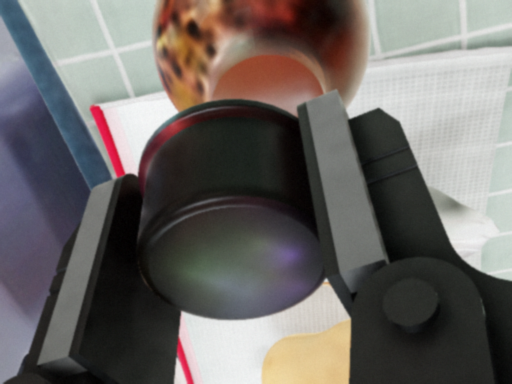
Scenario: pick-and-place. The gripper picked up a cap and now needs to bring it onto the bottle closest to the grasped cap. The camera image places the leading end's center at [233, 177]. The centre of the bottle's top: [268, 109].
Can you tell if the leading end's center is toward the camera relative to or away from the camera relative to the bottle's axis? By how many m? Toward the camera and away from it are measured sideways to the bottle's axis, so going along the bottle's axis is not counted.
toward, 0.0023 m

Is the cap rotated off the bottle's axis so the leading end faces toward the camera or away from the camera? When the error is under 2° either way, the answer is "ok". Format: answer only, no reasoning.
toward

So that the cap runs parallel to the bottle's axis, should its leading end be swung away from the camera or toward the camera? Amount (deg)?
away, 7°

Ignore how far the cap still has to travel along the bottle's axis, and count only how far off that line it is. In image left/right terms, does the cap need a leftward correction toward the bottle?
No
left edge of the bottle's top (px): [210, 112]
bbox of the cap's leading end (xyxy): [139, 97, 326, 239]
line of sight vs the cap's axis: 41°
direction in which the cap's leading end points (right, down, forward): [-0.05, -0.68, 0.73]
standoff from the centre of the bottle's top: 0.0303 m
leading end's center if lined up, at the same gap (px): [276, 185]
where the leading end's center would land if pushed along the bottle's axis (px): [234, 102]
